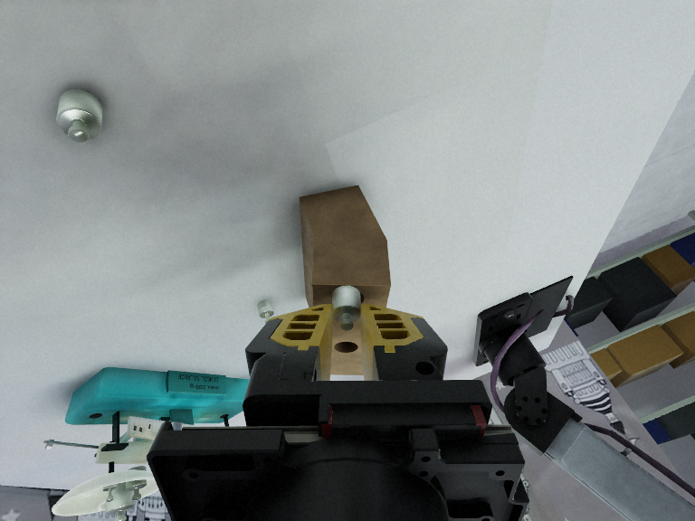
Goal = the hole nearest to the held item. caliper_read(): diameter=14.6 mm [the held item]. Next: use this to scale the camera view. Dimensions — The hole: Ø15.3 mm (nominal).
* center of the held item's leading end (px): (346, 294)
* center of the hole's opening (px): (349, 298)
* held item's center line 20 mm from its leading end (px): (346, 326)
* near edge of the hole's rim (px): (349, 290)
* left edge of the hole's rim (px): (335, 298)
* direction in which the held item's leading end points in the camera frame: [-0.02, -0.72, 0.69]
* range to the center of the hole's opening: 21.0 cm
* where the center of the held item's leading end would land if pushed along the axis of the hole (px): (346, 292)
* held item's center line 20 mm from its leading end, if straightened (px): (346, 328)

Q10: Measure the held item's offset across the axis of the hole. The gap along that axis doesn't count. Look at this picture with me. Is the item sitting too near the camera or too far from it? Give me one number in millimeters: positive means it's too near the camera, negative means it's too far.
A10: +5.5 mm

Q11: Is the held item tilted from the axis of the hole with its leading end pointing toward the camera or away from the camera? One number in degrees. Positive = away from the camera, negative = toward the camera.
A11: 5

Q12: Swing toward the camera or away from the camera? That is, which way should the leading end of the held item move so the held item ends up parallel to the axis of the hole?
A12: toward

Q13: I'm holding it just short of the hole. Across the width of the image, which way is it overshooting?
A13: To the left.
